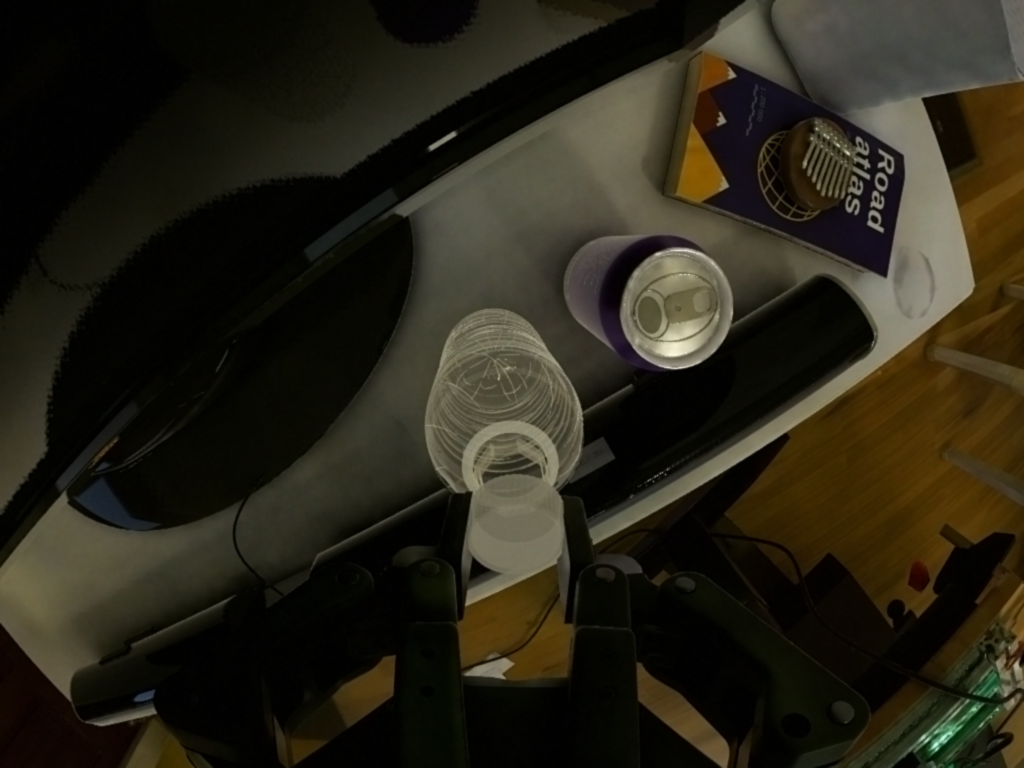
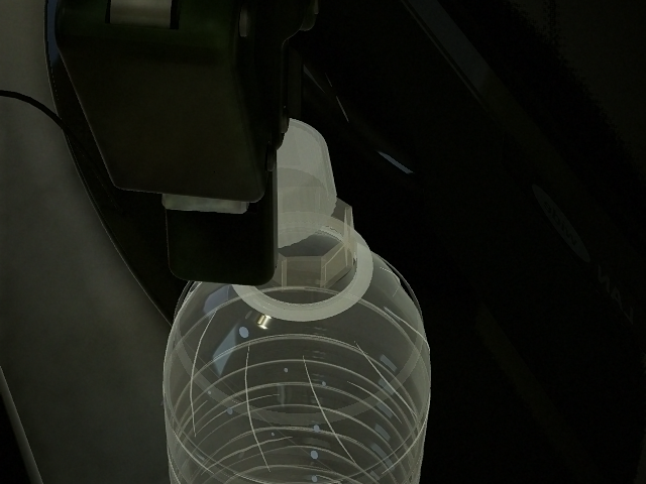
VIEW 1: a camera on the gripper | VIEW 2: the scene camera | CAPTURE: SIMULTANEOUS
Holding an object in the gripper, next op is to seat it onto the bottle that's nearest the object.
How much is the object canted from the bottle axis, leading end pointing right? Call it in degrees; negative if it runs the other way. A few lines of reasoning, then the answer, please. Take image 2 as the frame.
Leading end at [268, 205]
10 mm back along its center line: [261, 168]
If it were straight, that would be at [269, 171]
The difference has a component of 7.7 px left
At about 4.82 px/mm, that's 7.7 / 4.82 = 1.6 mm
Its back end leans asin(1.6 / 10) = 9° that way, so its leading end points right
Final answer: 9
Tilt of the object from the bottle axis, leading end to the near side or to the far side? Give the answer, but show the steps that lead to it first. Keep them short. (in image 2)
If it were straight, the object would be seen about 45° from end-on
It's seen about 51° from end-on
Its back end leans 51 - 45 = 6° to the far side, so its leading end points to the near side
Final answer: near side
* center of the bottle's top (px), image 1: [512, 484]
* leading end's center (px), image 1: [516, 512]
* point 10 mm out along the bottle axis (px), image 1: [515, 499]
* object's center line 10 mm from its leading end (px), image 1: [516, 534]
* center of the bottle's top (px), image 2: [301, 222]
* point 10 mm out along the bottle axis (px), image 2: [302, 189]
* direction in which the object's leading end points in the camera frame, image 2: [0.13, 0.75, 0.65]
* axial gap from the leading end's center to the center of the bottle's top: 5.0 mm
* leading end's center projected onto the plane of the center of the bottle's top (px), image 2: [268, 222]
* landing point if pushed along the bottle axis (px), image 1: [515, 504]
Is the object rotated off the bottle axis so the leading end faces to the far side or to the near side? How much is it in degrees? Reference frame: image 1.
near side, 9°
